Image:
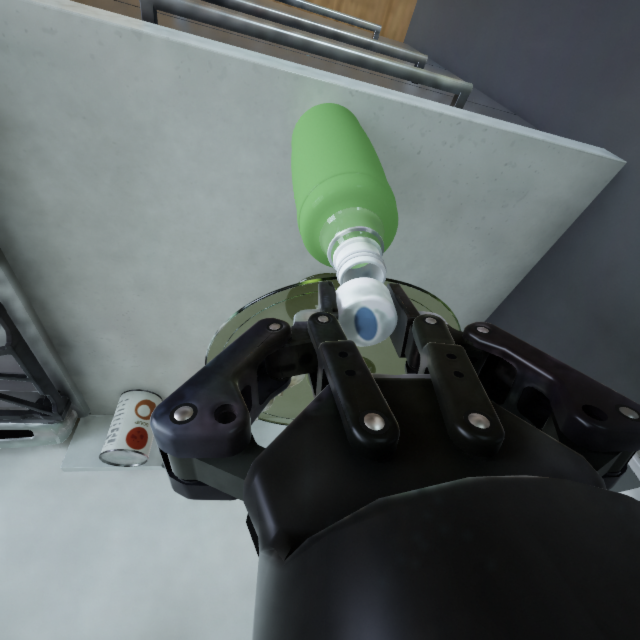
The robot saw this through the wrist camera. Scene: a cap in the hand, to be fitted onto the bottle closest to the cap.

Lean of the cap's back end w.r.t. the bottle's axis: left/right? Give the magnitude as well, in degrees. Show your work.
Leading end at (360, 303)
10 mm back along its center line: (363, 315)
If it were straight, that would be at (364, 317)
The difference has a component of 0.0 px left
At about 2.11 px/mm, that's 0.0 / 2.11 = 0.0 mm
Its back end leans asin(0.0 / 10) = 0° that way
So: 0 deg

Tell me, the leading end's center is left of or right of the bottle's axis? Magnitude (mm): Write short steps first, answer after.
Leading end at (360, 303), bottle at (363, 279)
Gap along the axis ≈ 19.4 mm
Pushed straight on, it lands at (354, 277)
Its miss has a component of 7.8 px left
Scale that way ≈ 1.86 px/mm
Offset = 7.8 / 1.86 = 4.2 mm
So: 4.2 mm left

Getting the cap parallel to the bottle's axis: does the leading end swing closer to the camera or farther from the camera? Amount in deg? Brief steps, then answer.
Leading end at (360, 303)
10 mm back along its center line: (363, 315)
If it were straight, that would be at (364, 317)
The difference has a component of 2.4 px closer to the camera
At about 1.37 px/mm, that's 2.4 / 1.37 = 1.8 mm
Its back end leans asin(1.8 / 10) = 10° that way, so its leading end points farther from the camera
So: 10 deg closer

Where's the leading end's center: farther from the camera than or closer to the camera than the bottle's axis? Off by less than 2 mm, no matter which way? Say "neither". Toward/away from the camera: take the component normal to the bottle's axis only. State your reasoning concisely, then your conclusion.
Leading end at (360, 303), bottle at (363, 279)
Gap along the axis ≈ 19.4 mm
Pushed straight on, it lands at (354, 277)
Its miss has a component of 4.0 px closer to the camera
Scale that way ≈ 1.37 px/mm
Offset = 4.0 / 1.37 = 2.9 mm
So: closer
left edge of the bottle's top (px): (340, 285)
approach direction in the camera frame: [-0.09, -0.74, 0.67]
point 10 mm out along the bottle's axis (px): (366, 292)
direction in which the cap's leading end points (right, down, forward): [-0.04, -0.62, 0.78]
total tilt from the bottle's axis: 10 deg
